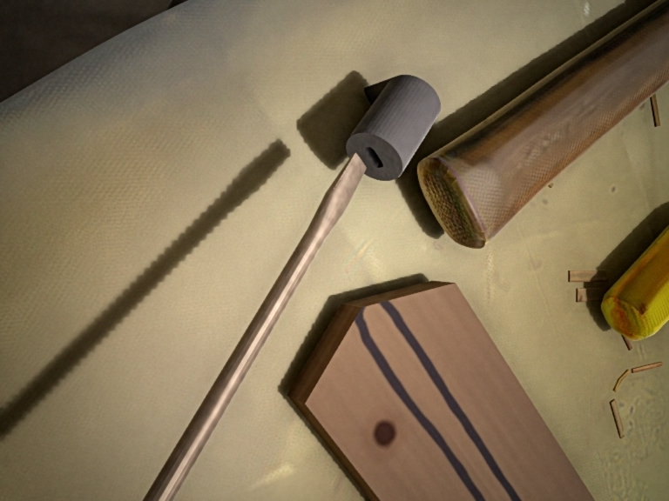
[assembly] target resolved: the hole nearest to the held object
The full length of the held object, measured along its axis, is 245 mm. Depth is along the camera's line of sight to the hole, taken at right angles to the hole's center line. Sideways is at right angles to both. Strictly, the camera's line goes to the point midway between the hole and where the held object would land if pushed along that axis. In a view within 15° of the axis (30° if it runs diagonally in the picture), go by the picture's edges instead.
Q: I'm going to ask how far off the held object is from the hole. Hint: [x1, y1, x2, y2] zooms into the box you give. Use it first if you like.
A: [290, 100, 430, 240]
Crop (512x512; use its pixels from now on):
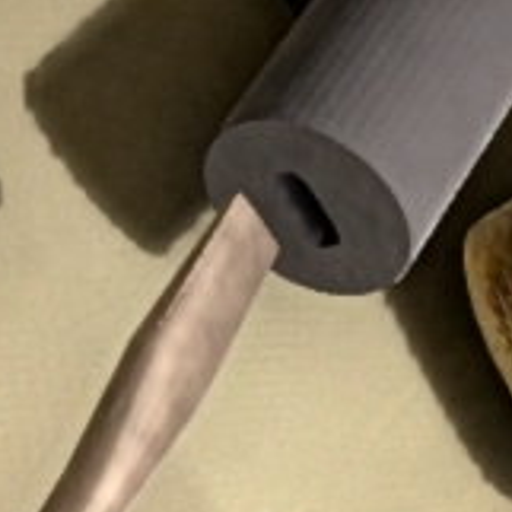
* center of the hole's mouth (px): (306, 210)
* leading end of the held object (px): (255, 221)
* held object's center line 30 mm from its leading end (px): (103, 476)
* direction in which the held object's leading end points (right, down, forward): [0.42, -0.74, 0.52]

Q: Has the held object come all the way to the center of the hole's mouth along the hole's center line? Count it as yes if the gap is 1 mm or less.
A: no
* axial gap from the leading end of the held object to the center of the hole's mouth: 9.7 mm
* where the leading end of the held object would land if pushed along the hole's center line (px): (304, 149)

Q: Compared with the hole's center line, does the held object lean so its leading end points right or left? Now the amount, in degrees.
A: left, 3°

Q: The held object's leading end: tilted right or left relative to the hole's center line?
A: left

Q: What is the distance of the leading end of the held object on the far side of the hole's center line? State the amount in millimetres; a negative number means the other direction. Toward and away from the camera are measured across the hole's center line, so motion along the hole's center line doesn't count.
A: -6.9

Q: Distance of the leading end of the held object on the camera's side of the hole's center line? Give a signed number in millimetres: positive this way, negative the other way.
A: 6.9
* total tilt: 3°
